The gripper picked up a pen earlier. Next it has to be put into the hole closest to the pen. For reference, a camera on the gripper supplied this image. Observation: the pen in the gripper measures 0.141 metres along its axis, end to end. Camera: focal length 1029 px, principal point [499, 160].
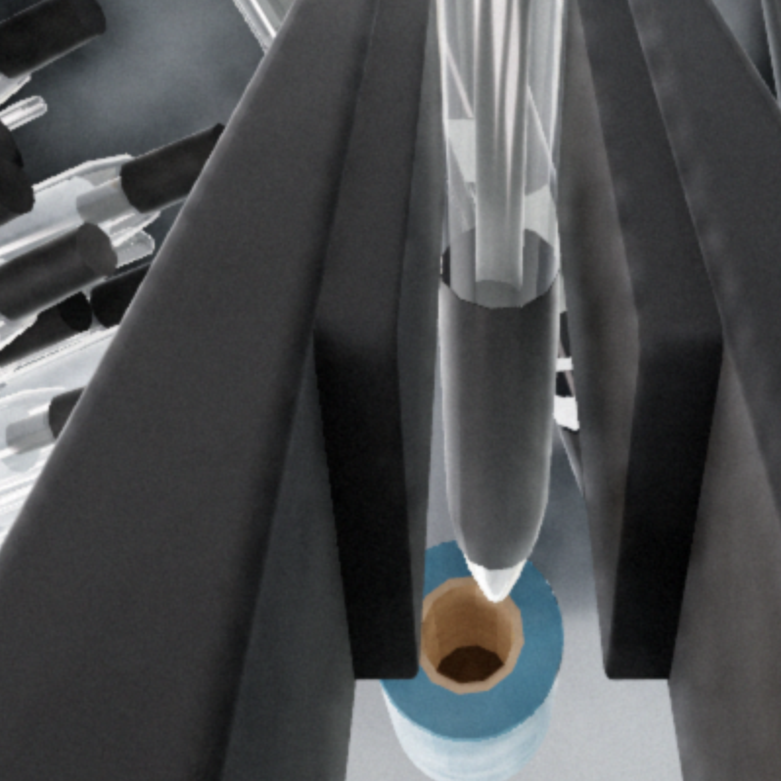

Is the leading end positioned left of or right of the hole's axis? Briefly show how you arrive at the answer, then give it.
Leading end at [496, 593], hole at [468, 632]
Gap along the axis ≈ 15.8 mm
Pushed straight in, it lands at [495, 632]
Its miss has a component of 27.7 px right
Scale that way ≈ 7.54 px/mm
Offset = 27.7 / 7.54 = 3.7 mm
Answer: Right
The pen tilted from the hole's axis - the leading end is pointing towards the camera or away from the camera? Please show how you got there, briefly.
Leading end at [496, 593]
50 mm back along its center line: [498, 318]
If it were straight, that would be at [497, 400]
The difference has a component of 85.3 px away from the camera
At about 10.21 px/mm, that's 85.3 / 10.21 = 8.4 mm
Its rear end leans asin(8.4 / 50) = 10° that way, so its leading end points towards the camera
Answer: Towards
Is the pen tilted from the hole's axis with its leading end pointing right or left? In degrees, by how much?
1° left
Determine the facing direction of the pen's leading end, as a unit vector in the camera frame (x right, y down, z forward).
[-0.01, 0.77, 0.64]
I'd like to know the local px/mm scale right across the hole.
7.5
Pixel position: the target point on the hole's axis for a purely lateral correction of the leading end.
[465, 594]
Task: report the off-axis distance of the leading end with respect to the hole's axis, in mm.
3.7
